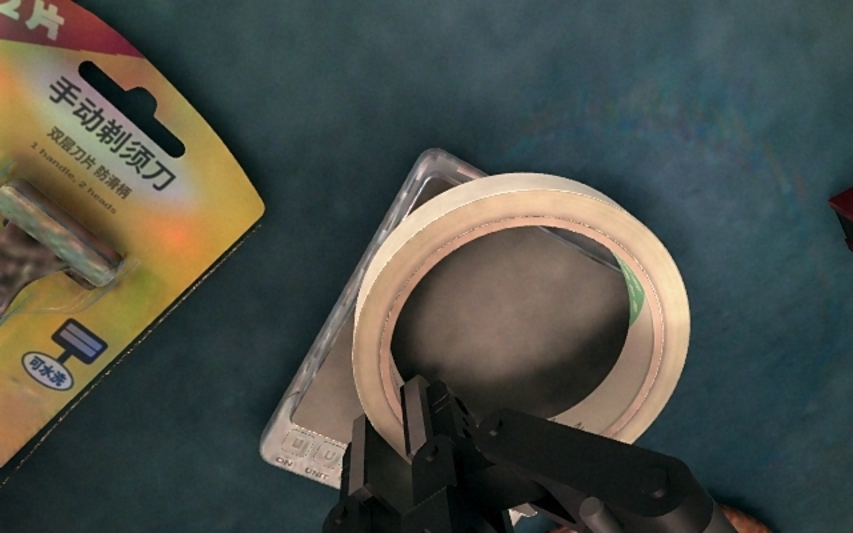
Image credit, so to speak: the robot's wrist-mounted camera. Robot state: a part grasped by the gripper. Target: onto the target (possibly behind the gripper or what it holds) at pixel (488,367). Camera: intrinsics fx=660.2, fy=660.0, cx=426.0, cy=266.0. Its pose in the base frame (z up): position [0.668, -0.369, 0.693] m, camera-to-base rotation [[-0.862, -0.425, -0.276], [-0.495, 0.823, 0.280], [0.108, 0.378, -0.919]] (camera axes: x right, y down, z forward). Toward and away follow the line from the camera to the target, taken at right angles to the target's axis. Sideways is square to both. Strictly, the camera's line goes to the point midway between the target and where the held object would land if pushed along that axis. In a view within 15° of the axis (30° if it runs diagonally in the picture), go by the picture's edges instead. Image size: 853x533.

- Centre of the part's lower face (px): (510, 324)
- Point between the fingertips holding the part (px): (407, 429)
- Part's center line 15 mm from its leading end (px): (520, 346)
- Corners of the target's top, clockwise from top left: (430, 167), (693, 310), (533, 521), (283, 424)
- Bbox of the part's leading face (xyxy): [354, 172, 662, 453]
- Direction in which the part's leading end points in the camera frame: [-0.07, -0.36, 0.93]
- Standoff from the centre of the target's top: 5 mm
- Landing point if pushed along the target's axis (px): (506, 317)
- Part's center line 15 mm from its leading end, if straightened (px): (521, 347)

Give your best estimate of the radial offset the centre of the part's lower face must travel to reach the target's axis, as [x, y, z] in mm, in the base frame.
[-4.5, 18.5, 0.0]

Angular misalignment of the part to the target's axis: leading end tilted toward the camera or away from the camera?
Away

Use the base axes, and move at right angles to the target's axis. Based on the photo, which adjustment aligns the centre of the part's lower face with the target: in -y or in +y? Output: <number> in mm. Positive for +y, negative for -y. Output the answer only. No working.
19

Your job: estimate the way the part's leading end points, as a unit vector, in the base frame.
[-0.04, 0.00, -1.00]

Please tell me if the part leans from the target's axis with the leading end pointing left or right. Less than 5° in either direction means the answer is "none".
none

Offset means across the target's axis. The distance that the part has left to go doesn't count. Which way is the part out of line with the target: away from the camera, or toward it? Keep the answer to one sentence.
It is out of line toward the camera.
